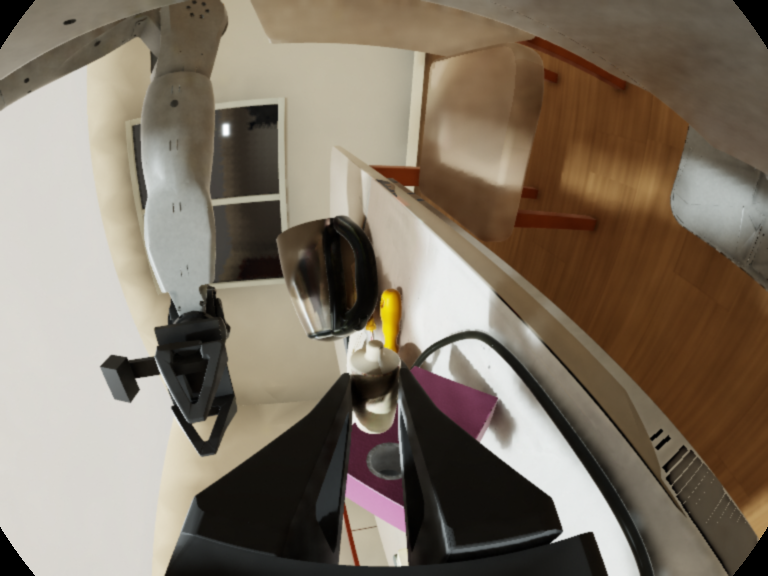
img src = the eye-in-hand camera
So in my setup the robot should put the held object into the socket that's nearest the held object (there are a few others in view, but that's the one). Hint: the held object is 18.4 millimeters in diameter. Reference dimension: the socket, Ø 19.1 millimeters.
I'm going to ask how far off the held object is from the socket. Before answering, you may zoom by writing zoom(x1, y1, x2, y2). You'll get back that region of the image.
zoom(250, 290, 490, 530)
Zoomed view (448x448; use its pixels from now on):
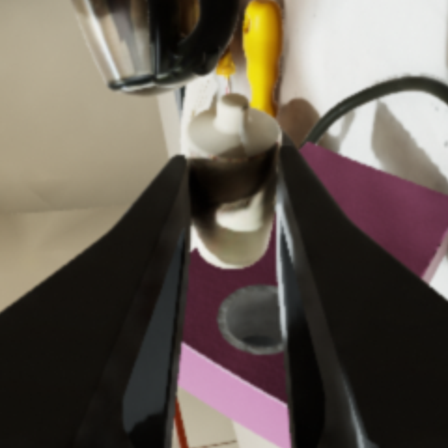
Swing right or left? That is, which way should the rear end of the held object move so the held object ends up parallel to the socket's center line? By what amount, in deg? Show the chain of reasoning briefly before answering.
Leading end at [231, 244]
30 mm back along its center line: [233, 138]
If it were straight, that would be at [233, 138]
The difference has a component of 0.3 px left
At about 5.26 px/mm, that's 0.3 / 5.26 = 0.1 mm
Its rear end leans asin(0.1 / 30) = 0° that way
Final answer: 0°
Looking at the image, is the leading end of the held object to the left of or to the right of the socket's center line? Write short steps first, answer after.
Leading end at [231, 244], socket at [262, 318]
Gap along the axis ≈ 33.6 mm
Pushed straight in, it lands at [230, 327]
Its miss has a component of 31.0 px left
Scale that way ≈ 3.85 px/mm
Offset = 31.0 / 3.85 = 8.1 mm
Final answer: left
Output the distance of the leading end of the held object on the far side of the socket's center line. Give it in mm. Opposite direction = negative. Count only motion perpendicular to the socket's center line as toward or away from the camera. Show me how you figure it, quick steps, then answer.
Leading end at [231, 244], socket at [262, 318]
Gap along the axis ≈ 33.6 mm
Pushed straight in, it lands at [230, 327]
Its miss has a component of 11.1 px to the near side
Scale that way ≈ 3.0 px/mm
Offset = 11.1 / 3.0 = 3.7 mm
Final answer: -3.7
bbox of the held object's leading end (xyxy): [195, 219, 267, 271]
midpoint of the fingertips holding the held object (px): [233, 172]
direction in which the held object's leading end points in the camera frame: [-0.03, 0.92, 0.39]
